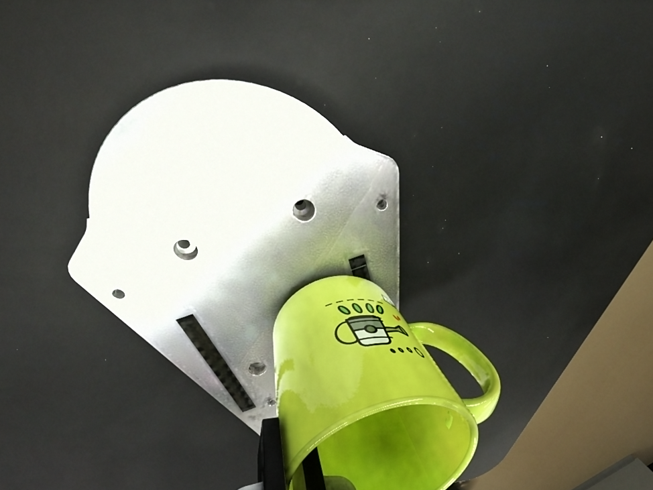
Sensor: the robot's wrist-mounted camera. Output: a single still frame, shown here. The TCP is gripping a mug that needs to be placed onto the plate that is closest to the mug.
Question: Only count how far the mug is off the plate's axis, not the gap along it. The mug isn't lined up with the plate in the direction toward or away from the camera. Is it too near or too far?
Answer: Too far
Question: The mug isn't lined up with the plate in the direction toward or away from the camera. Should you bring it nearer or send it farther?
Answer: Nearer
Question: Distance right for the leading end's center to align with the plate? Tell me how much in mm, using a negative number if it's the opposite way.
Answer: -30.5
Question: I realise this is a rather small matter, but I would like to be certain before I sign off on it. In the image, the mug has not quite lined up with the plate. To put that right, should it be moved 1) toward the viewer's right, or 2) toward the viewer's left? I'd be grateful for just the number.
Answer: 2
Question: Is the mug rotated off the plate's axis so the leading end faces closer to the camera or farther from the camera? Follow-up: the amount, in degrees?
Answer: 1° farther
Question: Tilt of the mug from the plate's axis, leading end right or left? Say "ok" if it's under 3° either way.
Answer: ok
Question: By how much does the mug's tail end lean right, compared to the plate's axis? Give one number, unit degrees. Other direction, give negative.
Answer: +1
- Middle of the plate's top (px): [287, 318]
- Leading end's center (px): [335, 327]
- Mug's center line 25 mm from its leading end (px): [344, 352]
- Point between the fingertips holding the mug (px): [284, 435]
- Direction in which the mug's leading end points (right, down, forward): [-0.24, -0.43, 0.87]
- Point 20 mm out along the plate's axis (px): [289, 339]
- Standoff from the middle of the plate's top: 5.8 mm
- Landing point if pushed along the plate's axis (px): [333, 321]
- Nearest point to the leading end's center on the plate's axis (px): [287, 324]
